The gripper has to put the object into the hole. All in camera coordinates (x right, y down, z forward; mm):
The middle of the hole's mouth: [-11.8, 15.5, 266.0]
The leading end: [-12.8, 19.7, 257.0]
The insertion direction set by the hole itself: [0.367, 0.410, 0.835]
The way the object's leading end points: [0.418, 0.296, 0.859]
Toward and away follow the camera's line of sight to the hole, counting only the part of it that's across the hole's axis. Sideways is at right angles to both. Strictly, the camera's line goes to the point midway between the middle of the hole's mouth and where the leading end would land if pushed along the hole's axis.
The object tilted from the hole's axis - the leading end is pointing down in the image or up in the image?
up
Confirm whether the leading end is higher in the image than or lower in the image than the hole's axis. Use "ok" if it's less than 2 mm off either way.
lower
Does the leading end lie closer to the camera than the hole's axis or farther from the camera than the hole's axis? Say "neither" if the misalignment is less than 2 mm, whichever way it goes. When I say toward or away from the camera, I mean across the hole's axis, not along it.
closer
